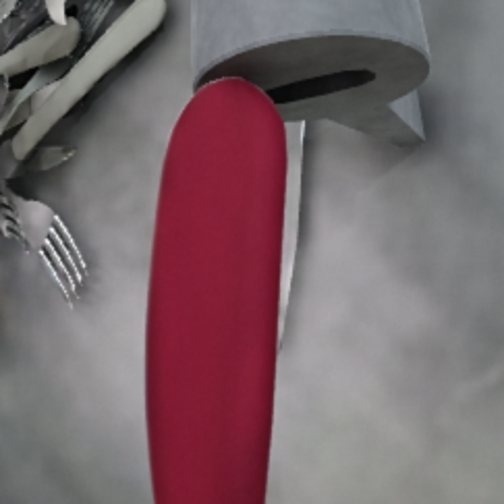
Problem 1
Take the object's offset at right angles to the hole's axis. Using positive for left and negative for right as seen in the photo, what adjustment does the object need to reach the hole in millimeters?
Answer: -12.8 mm
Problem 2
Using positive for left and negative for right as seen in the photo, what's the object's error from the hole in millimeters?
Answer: +12.8 mm
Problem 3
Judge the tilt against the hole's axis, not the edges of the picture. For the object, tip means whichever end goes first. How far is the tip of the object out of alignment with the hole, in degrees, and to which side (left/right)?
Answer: 10 degrees, right
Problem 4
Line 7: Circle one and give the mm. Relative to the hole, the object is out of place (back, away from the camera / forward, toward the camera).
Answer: Forward, toward the camera, 8.8 mm
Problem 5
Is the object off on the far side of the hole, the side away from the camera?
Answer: No
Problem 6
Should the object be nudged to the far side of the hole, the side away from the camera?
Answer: Yes
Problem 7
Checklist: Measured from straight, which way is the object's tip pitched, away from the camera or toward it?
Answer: The tip is pitched 7° away from the camera.
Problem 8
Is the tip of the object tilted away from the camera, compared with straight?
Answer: Yes
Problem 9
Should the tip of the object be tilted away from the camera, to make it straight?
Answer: No
